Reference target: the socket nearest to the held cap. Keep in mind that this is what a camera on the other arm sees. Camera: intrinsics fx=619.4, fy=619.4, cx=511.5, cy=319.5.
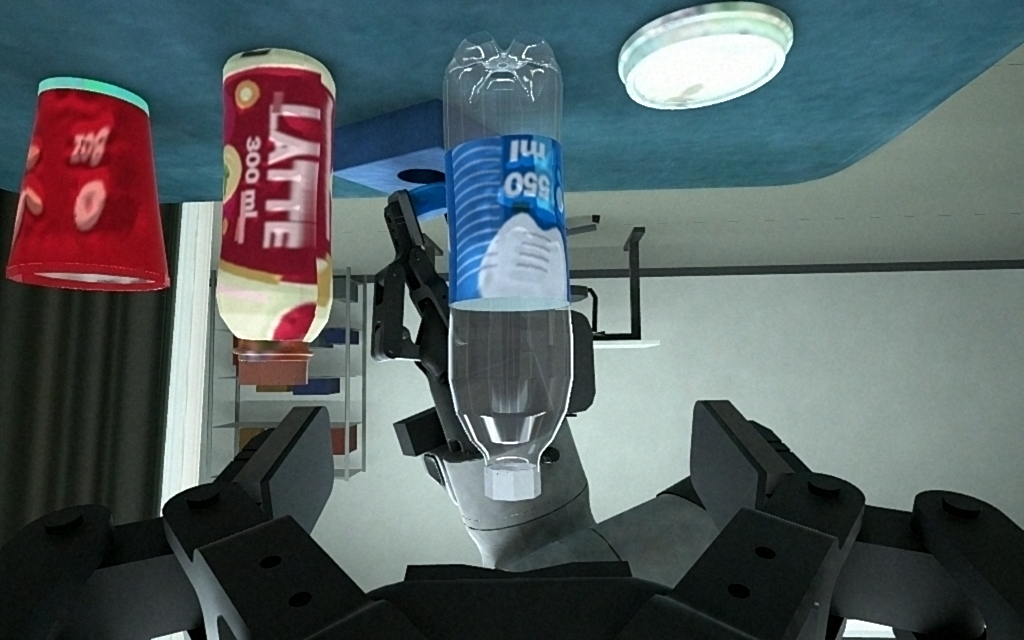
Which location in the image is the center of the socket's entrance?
(422, 176)
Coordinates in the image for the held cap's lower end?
(422, 190)
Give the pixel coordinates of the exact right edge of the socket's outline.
(448, 177)
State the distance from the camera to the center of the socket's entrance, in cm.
43.3 cm
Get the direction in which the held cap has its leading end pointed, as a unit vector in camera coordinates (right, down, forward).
[-0.33, -0.95, 0.00]
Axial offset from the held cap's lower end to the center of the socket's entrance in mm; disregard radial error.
10.4 mm
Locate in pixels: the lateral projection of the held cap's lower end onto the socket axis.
(422, 191)
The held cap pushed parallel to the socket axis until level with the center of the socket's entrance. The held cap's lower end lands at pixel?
(422, 175)
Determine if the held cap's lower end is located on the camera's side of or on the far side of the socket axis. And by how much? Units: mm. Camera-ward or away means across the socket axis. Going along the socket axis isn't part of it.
Can't tell exactly from this view: probably between 5.0 mm to the camera's side and 5.0 mm to the far side. I'd look again from closer, or from another side.
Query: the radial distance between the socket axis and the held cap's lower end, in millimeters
2.9 mm
